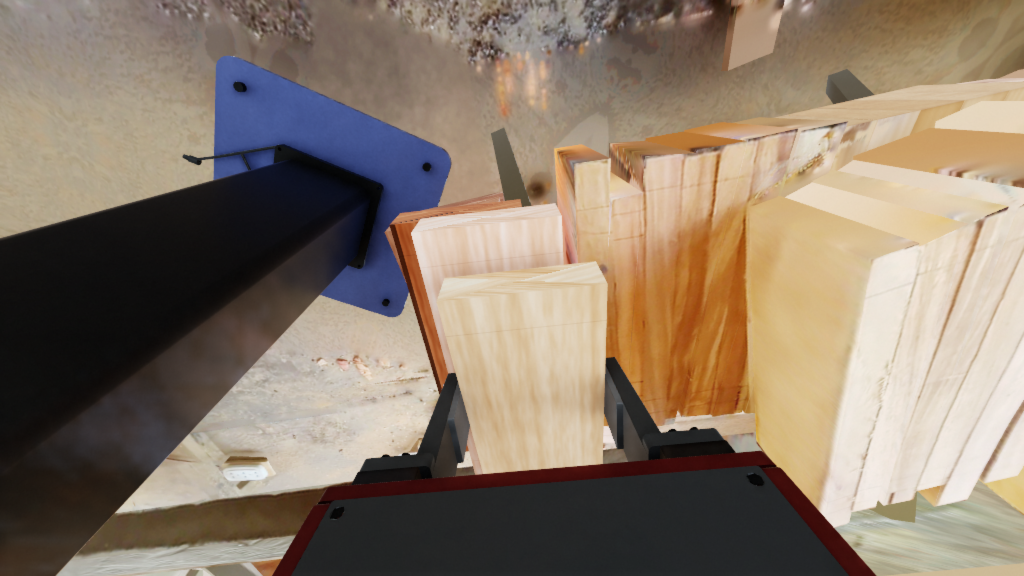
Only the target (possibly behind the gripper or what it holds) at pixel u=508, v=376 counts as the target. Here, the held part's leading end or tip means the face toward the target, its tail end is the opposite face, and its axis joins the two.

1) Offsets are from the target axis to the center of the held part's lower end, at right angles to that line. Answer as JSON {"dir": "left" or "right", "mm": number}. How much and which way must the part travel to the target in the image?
{"dir": "left", "mm": 15.6}

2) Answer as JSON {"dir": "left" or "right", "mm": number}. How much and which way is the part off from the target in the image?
{"dir": "right", "mm": 15.6}

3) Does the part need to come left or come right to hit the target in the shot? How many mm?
Left, 15.6 mm

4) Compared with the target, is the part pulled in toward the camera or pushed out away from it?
Pushed out
